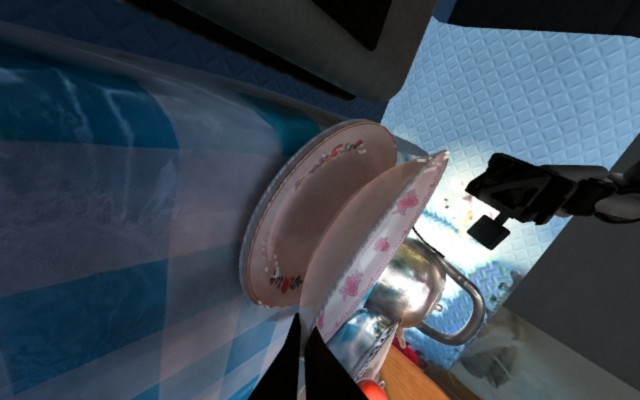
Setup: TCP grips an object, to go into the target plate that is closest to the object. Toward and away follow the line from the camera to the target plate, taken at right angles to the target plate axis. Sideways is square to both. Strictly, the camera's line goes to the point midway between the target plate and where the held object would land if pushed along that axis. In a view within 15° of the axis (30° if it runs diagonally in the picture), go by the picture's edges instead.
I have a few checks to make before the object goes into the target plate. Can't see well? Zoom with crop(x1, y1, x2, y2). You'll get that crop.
crop(130, 70, 450, 390)
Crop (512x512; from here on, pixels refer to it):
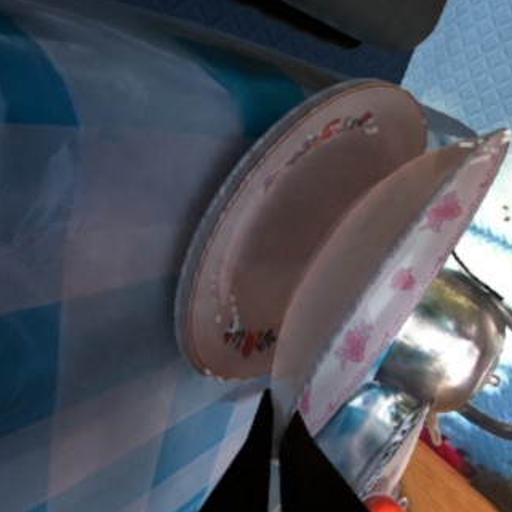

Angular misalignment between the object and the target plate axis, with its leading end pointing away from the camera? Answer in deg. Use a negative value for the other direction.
-6.7

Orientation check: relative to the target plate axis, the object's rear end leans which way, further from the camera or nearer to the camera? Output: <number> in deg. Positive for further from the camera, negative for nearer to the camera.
6.7

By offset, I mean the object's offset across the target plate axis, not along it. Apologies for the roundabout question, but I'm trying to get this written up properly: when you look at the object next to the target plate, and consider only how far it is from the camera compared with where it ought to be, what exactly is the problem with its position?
It's too far from the camera
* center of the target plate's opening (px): (330, 250)
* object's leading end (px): (349, 259)
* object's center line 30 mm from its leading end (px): (397, 294)
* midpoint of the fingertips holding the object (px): (276, 399)
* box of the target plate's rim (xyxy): [198, 103, 416, 375]
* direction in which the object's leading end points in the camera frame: [-0.74, -0.51, 0.44]
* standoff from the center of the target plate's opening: 1.0 cm
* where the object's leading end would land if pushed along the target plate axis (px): (334, 249)
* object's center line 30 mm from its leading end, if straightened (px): (396, 292)
